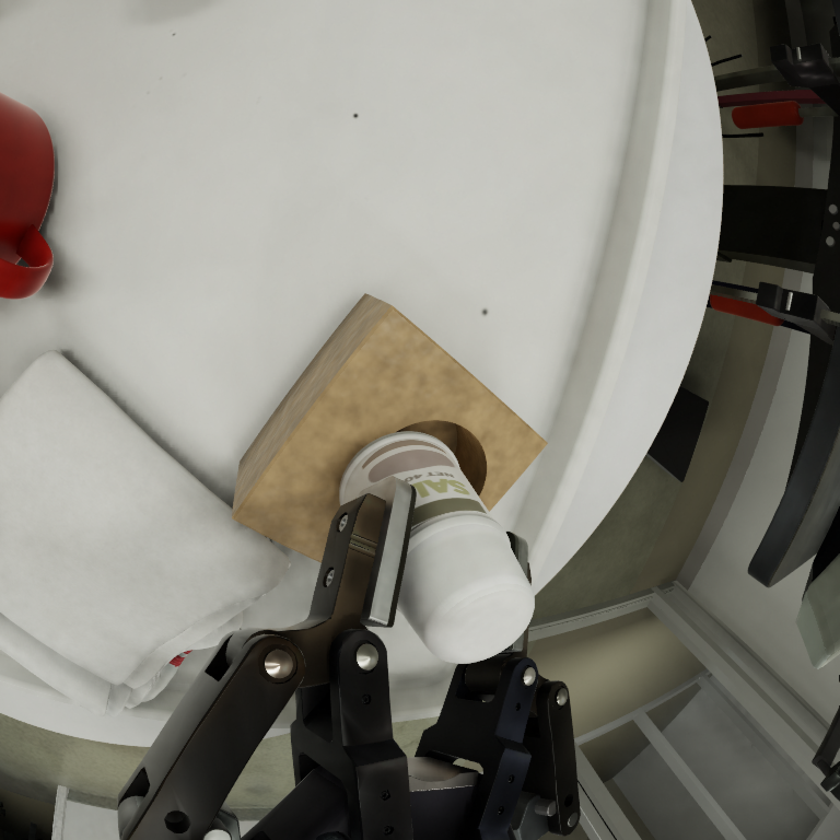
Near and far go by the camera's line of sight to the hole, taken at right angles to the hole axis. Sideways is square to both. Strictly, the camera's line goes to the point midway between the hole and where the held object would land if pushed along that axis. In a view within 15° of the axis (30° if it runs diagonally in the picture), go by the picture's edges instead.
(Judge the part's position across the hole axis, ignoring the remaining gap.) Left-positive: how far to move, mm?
-9.4 mm
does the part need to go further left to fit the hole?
no
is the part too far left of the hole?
yes
